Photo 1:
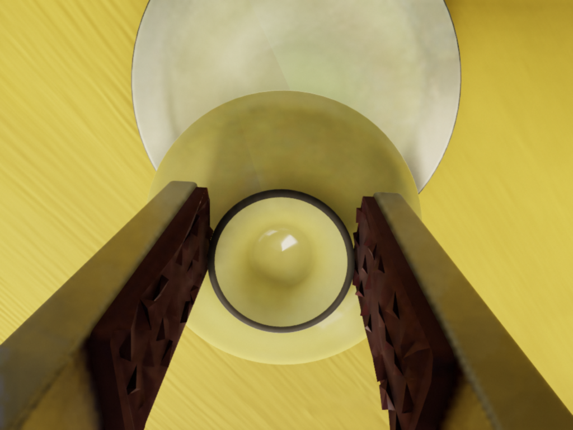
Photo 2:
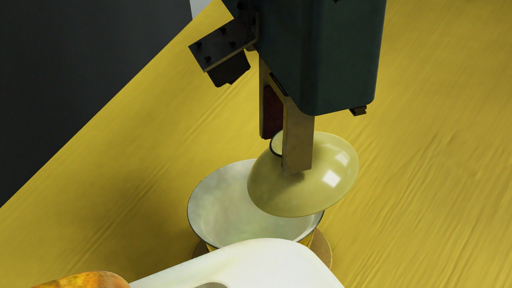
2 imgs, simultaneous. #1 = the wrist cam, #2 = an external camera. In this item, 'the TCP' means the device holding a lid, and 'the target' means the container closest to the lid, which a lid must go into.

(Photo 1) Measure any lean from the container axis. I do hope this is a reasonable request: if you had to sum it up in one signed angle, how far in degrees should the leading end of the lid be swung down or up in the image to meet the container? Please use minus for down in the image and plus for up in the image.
+11°
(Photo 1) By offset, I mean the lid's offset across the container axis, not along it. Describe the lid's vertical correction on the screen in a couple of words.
Move it up
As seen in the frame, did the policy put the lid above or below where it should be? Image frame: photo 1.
Below
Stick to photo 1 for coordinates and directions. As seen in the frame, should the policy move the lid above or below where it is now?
Above
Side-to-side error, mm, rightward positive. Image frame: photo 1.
-3 mm
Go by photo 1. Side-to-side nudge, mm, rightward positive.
3 mm
